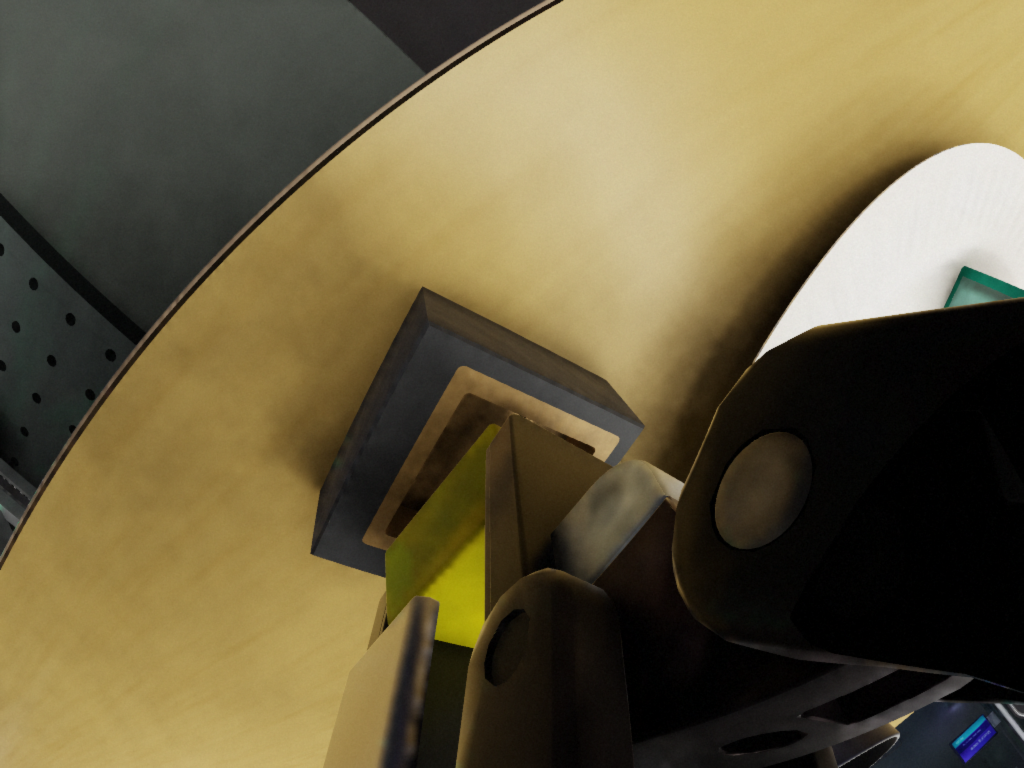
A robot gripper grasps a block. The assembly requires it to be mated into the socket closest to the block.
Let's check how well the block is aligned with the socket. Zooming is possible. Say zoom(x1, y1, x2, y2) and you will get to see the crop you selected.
zoom(260, 270, 700, 710)
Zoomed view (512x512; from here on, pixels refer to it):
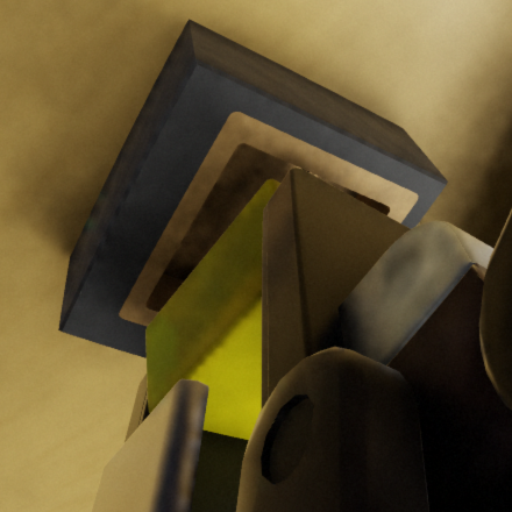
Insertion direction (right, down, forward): [-0.21, -0.43, 0.88]
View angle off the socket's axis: 39°
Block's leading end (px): (274, 292)
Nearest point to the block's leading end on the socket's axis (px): (272, 282)
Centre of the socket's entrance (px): (266, 260)
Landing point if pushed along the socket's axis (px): (268, 270)

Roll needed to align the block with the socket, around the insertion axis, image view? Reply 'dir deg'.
ccw 7

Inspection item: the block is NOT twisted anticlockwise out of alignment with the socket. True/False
True

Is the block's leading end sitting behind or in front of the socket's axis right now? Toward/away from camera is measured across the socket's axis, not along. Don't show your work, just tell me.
Behind

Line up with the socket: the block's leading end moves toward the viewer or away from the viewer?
Toward
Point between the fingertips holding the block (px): (274, 315)
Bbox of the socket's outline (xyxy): [143, 141, 392, 349]
